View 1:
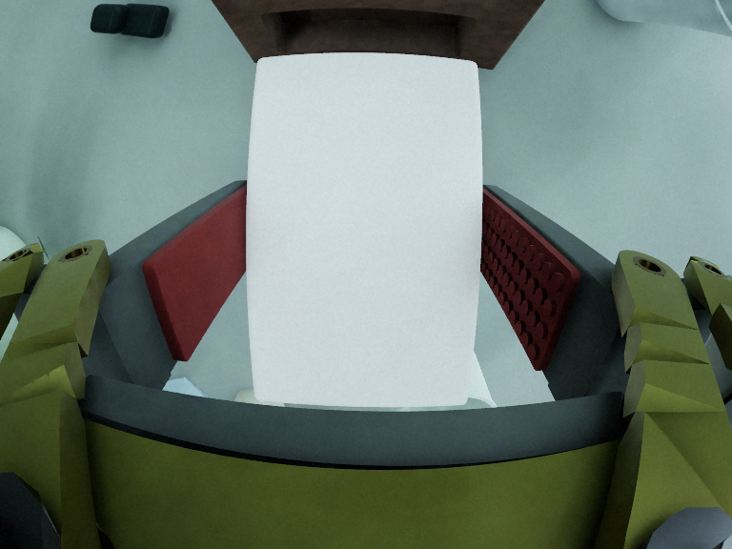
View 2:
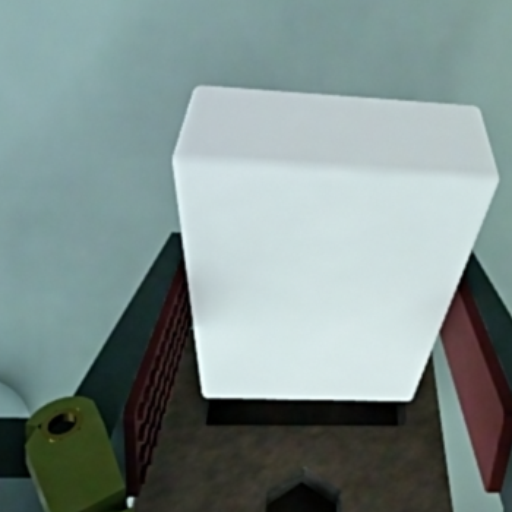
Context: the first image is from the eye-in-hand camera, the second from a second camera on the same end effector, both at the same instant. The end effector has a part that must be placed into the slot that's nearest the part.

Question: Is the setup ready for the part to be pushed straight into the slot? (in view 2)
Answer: Yes. It's lined up and straight, so push it straight in.
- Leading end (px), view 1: (367, 68)
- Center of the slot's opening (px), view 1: (368, 30)
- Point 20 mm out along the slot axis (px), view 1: (366, 79)
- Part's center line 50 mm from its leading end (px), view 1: (364, 220)
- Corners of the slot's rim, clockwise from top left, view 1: (259, 14), (478, 18), (459, 57), (278, 53)
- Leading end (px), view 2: (310, 363)
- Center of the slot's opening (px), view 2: (307, 385)
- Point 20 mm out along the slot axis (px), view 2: (312, 358)
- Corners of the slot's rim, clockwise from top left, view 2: (213, 346), (400, 350), (407, 426), (200, 425)
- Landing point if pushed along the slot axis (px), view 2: (307, 383)
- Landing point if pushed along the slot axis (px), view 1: (368, 31)
